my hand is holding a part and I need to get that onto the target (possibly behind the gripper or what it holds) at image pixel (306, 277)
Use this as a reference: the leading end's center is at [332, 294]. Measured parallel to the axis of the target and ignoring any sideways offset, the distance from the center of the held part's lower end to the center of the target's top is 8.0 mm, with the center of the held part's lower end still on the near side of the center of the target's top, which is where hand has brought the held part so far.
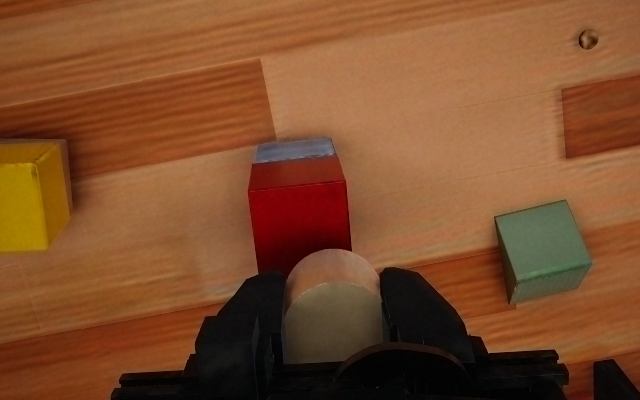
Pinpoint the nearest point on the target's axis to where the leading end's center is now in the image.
[307, 288]
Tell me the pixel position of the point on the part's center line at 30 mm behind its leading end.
[341, 334]
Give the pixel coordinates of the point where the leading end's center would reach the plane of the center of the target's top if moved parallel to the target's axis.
[330, 283]
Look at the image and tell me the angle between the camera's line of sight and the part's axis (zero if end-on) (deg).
20.4 deg
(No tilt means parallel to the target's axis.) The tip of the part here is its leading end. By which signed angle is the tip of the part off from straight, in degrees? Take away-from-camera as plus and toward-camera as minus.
+5.4°
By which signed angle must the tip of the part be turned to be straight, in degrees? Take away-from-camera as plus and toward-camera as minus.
-5.4°
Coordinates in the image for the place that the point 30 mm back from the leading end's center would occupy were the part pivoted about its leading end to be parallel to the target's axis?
[341, 345]
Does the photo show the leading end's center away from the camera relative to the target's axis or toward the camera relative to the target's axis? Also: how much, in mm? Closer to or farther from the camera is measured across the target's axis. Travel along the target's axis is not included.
Away, 3.2 mm
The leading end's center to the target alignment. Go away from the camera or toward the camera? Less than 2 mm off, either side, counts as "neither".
Toward
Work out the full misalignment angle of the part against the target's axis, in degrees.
5.5 deg
